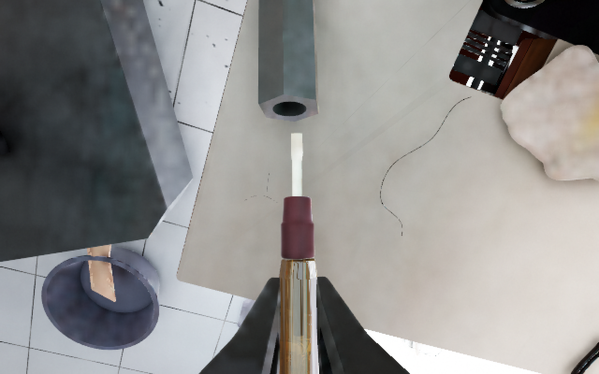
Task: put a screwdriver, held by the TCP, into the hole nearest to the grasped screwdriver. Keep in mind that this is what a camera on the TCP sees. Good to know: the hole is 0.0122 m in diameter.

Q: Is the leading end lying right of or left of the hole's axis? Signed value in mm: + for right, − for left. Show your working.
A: Leading end at (296, 133), hole at (289, 109)
Gap along the axis ≈ 10.5 mm
Pushed straight in, it lands at (296, 105)
Its miss has a component of 6.6 px right
Scale that way ≈ 2.82 px/mm
Offset = 6.6 / 2.82 = 2.3 mm
=> 2.3

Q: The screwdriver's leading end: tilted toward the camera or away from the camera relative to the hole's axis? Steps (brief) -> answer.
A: If it were straight, the screwdriver would be seen about 69° from end-on
It's seen about 73° from end-on
Its rear end leans 73 - 69 = 4° away from the camera, so its leading end points toward the camera
=> Toward

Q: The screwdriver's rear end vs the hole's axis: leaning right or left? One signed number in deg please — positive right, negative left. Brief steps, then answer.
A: Leading end at (296, 133)
50 mm back along its center line: (298, 283)
If it were straight, that would be at (299, 284)
The difference has a component of 1.3 px left
At about 3.14 px/mm, that's 1.3 / 3.14 = 0.4 mm
Its rear end leans asin(0.4 / 50) = 0° that way
=> 0

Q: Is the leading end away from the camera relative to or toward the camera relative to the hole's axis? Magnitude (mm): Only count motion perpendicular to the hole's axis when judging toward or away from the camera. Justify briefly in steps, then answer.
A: Leading end at (296, 133), hole at (289, 109)
Gap along the axis ≈ 10.5 mm
Pushed straight in, it lands at (296, 105)
Its miss has a component of 3.9 px toward the camera
Scale that way ≈ 1.24 px/mm
Offset = 3.9 / 1.24 = 3.1 mm
=> Toward, 3.1 mm

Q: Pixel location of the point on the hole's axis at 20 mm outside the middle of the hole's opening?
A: (290, 162)

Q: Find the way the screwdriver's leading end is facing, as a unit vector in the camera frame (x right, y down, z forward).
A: [-0.01, -0.99, 0.13]
